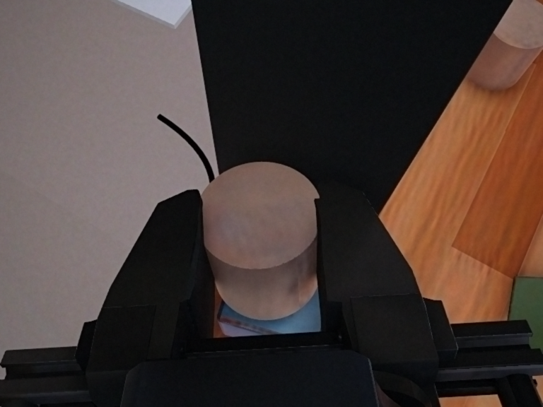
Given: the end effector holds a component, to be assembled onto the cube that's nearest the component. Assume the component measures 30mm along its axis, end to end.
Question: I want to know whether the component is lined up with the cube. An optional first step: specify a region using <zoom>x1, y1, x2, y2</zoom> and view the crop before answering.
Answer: <zoom>170, 80, 440, 350</zoom>
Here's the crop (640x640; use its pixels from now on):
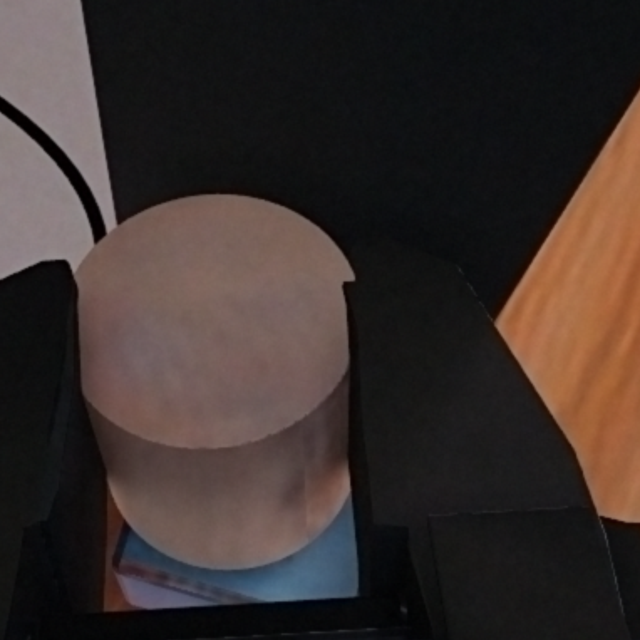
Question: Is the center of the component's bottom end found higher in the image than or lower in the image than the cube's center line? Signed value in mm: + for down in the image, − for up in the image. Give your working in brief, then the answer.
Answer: Bottom at (231, 450), cube at (264, 483)
Gap along the axis ≈ 6.5 mm
Pushed straight on, it lands at (230, 464)
Its miss has a component of 18.3 px up in the image
Scale that way ≈ 8.12 px/mm
Offset = 18.3 / 8.12 = 2.3 mm
Answer: -2.3
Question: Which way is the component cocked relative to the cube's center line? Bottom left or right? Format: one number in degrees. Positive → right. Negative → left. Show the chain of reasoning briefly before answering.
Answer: Bottom at (231, 450)
20 mm back along its center line: (218, 363)
If it were straight, that would be at (235, 400)
The difference has a component of 17.4 px left
At about 9.8 px/mm, that's 17.4 / 9.8 = 1.8 mm
Its rear end leans asin(1.8 / 20) = 5° that way, so its bottom points right
Answer: 5
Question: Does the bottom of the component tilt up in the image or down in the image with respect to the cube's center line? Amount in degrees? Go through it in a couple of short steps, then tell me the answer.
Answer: Bottom at (231, 450)
20 mm back along its center line: (218, 363)
If it were straight, that would be at (235, 400)
The difference has a component of 38.9 px up in the image
At about 9.35 px/mm, that's 38.9 / 9.35 = 4.2 mm
Its rear end leans asin(4.2 / 20) = 12° that way, so its bottom points down in the image
Answer: Down, 12°
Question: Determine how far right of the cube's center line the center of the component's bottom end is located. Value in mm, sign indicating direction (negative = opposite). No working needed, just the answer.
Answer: -4.1
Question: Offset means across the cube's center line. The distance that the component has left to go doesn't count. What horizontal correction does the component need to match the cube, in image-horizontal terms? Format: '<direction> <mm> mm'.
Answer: right 4.1 mm
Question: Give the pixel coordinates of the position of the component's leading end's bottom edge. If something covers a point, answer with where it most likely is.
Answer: (229, 570)
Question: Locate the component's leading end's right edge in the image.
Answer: (357, 446)
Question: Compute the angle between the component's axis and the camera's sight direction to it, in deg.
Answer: 27°
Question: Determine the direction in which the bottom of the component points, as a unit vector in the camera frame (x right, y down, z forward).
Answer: [0.06, 0.56, 0.83]
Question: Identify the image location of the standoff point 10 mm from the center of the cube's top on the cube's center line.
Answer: (268, 462)
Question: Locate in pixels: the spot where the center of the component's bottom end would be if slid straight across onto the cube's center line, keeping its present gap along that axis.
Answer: (267, 470)
